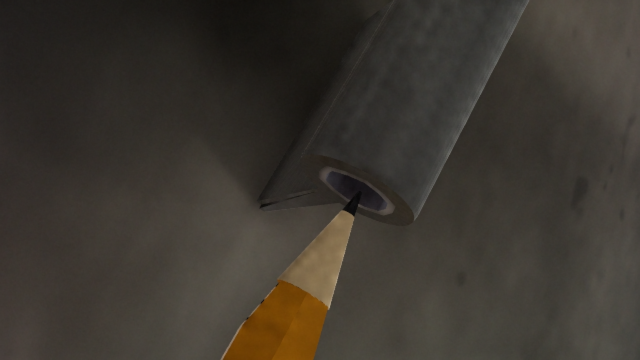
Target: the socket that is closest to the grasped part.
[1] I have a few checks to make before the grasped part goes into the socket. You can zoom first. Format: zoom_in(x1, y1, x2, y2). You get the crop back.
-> zoom_in(220, 40, 540, 360)
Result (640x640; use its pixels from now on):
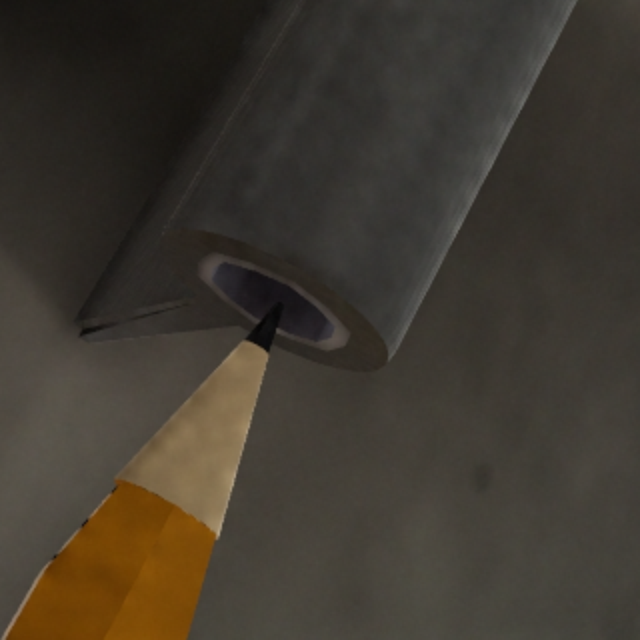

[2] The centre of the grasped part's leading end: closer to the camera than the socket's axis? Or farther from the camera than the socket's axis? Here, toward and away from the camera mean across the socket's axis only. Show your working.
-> Leading end at (280, 303), socket at (271, 303)
Gap along the axis ≈ 1.0 mm
Pushed straight in, it lands at (290, 286)
Its miss has a component of 23.3 px closer to the camera
Scale that way ≈ 6.54 px/mm
Offset = 23.3 / 6.54 = 3.6 mm
=> Closer
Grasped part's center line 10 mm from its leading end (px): (176, 490)
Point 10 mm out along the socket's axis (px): (174, 479)
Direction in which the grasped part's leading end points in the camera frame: [0.48, -0.83, 0.29]
